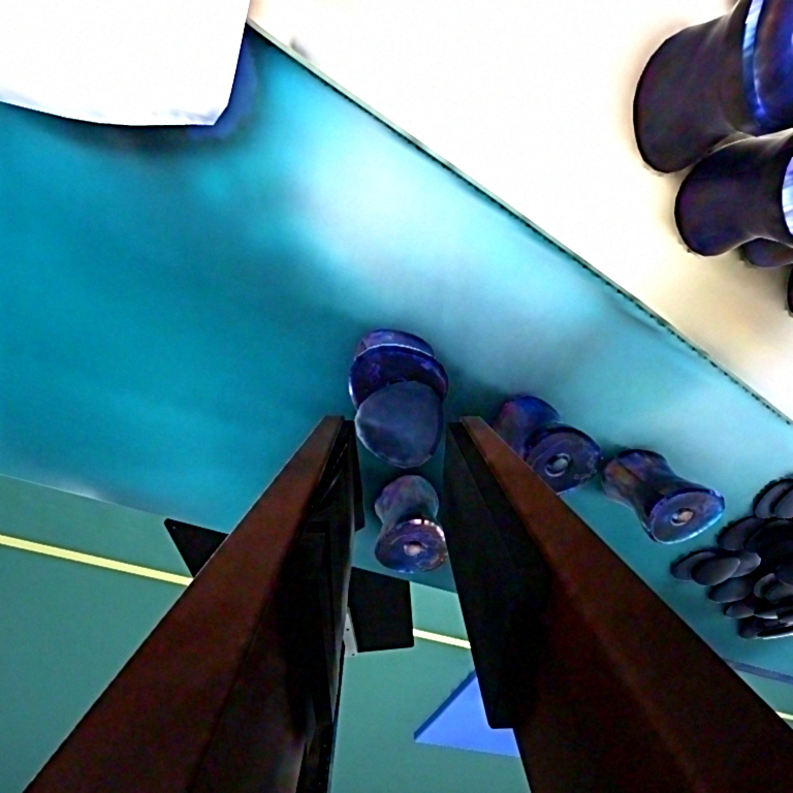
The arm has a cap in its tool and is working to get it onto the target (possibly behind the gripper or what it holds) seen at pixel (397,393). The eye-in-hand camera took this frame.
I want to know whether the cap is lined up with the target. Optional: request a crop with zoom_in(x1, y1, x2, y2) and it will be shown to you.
zoom_in(280, 330, 530, 580)
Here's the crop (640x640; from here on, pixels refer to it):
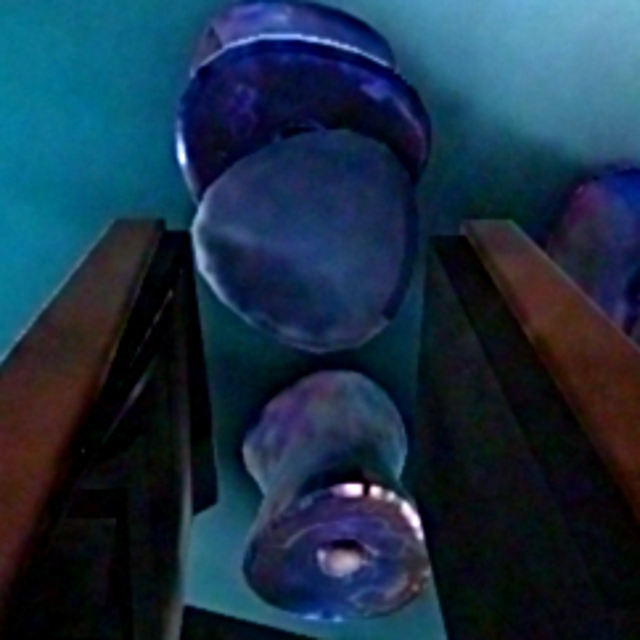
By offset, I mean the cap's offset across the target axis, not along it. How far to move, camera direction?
6 mm toward the camera.
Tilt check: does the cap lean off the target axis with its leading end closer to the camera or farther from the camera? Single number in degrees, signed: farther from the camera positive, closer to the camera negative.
16
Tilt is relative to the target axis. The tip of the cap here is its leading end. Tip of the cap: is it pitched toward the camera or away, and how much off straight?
Away, 16°
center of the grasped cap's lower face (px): (311,238)
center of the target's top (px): (300,161)
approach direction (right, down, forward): [-0.05, -0.39, 0.92]
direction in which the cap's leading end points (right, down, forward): [-0.03, -0.12, 0.99]
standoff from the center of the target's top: 3 mm
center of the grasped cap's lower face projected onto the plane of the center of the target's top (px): (309,221)
